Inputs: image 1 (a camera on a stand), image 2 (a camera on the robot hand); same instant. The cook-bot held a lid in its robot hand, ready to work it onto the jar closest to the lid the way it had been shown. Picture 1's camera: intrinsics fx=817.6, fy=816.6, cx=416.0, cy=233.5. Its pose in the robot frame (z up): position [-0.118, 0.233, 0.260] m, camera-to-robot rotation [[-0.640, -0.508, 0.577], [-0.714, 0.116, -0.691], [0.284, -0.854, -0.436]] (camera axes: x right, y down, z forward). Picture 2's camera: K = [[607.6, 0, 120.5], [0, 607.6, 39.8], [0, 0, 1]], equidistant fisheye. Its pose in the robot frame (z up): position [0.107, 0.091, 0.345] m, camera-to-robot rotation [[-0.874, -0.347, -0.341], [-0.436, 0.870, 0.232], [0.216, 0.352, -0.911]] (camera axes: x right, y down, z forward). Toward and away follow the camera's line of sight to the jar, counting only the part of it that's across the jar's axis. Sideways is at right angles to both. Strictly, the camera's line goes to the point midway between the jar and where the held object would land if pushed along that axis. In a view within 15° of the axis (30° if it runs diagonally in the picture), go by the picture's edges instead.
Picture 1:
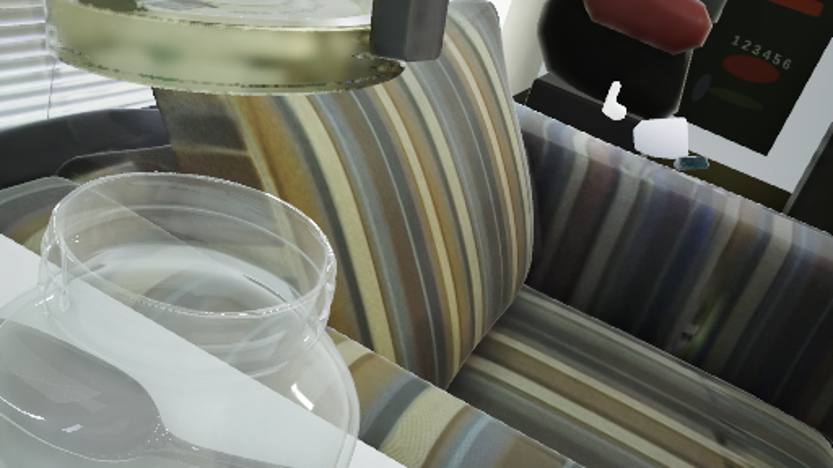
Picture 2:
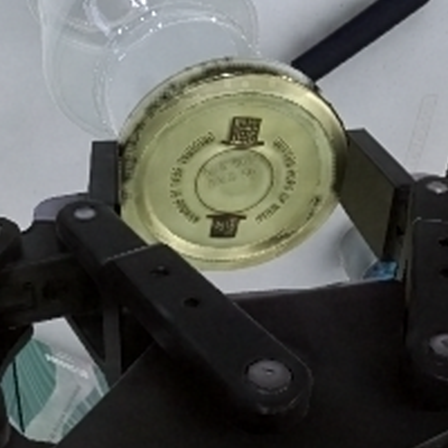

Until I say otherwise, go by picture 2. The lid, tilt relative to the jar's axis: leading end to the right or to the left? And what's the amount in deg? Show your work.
Leading end at [229, 162]
10 mm back along its center line: [235, 182]
If it were straight, that would be at [242, 181]
The difference has a component of 6.4 px to the left
At about 3.73 px/mm, that's 6.4 / 3.73 = 1.7 mm
Its back end leans asin(1.7 / 10) = 10° that way, so its leading end points to the right
Final answer: Right, 10°

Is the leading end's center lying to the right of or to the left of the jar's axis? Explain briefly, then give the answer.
Leading end at [229, 162], jar at [188, 99]
Gap along the axis ≈ 40.6 mm
Pushed straight on, it lands at [185, 99]
Its miss has a component of 2.2 px to the left
Scale that way ≈ 2.96 px/mm
Offset = 2.2 / 2.96 = 0.7 mm
Final answer: Left

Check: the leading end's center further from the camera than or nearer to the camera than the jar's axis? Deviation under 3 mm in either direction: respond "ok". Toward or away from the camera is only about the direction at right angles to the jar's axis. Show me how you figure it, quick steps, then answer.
Picture 2: leading end at [229, 162], jar at [188, 99]
Picture 1: leading end at [234, 50], jar at [202, 234]
Let g be the gap along the axis, d the offset away from picture 2's camera, and s the offset to the right in picture 2
s ≈ -0.7 mm
In picture 2 it looks 21.3 mm out along the axis: 0.54 g + 0.84 d = 21.3
In picture 1 it looks 35.5 mm out along the axis: 0.87 g - 0.49 d + 0.04 s = 35.5
Solving: g = 40.5 mm, d = -0.7 mm
Final answer: ok
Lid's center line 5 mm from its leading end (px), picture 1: [234, 24]
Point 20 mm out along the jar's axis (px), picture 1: [219, 149]
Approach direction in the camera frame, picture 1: [-0.28, 0.85, 0.44]
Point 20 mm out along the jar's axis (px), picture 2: [208, 127]
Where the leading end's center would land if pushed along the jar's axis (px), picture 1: [198, 232]
